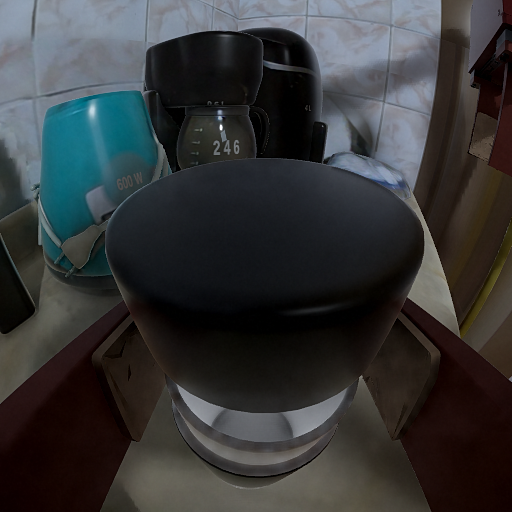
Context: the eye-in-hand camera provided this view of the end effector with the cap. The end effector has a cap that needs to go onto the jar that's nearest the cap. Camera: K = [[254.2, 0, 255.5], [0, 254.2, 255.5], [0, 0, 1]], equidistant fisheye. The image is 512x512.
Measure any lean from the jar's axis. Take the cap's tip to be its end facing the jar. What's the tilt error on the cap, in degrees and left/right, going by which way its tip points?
4° right

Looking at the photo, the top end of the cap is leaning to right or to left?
left

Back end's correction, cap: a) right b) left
a

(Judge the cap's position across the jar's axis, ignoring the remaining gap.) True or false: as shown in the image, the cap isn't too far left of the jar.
False

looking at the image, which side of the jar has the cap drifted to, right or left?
left

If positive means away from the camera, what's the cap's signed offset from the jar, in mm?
+8 mm

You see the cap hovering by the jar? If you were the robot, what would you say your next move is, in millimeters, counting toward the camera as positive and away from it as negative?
+8 mm
